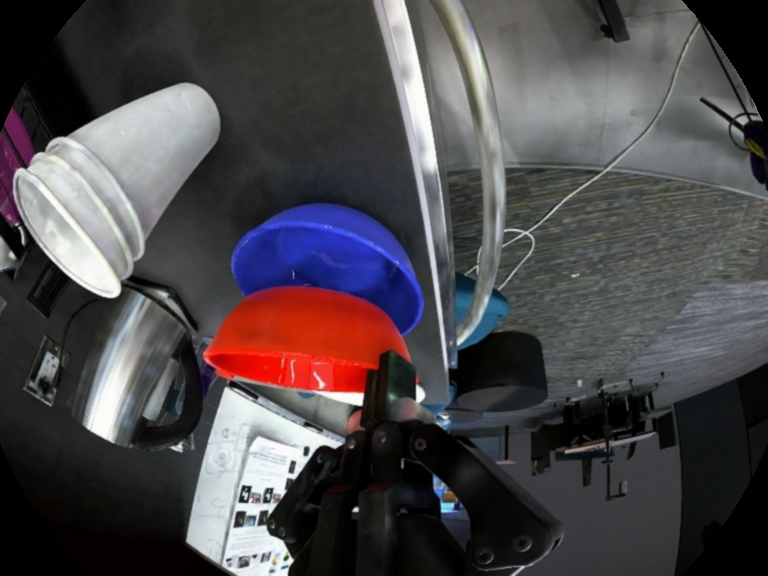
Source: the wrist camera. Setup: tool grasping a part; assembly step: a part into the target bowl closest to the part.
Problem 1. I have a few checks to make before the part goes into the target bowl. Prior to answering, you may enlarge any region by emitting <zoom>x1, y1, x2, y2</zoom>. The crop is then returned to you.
<zoom>120, 70, 490, 440</zoom>
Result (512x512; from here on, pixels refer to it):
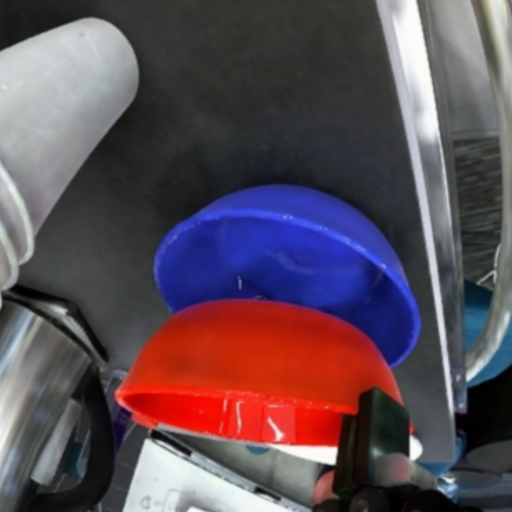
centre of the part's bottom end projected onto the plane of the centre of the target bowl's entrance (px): (276, 324)
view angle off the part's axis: 70°
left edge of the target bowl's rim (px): (158, 278)
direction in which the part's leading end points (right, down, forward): [0.02, -0.89, 0.45]
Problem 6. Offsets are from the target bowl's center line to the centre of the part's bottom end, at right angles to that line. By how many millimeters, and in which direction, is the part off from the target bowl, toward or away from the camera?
6.4 mm away from the camera
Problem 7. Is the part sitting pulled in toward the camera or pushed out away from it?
Pushed out away from the camera, 6.4 mm.
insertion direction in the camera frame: [0.14, -0.79, 0.60]
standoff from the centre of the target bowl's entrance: 10.9 mm
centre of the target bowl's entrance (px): (279, 318)
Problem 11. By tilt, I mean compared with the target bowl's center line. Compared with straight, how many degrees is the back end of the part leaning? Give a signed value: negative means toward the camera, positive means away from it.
+7°
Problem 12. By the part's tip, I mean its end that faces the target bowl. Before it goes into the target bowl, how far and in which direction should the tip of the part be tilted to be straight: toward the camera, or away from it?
7° away from the camera
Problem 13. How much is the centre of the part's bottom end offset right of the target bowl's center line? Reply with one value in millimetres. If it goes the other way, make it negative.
-0.5
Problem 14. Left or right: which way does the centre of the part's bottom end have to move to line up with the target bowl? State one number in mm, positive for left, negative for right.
-0.5
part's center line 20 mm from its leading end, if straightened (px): (260, 377)
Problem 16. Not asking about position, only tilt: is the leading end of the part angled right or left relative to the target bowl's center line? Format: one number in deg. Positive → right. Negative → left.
-10
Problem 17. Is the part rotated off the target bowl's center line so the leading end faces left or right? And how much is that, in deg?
10° left
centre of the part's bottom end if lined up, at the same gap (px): (274, 337)
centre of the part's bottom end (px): (271, 342)
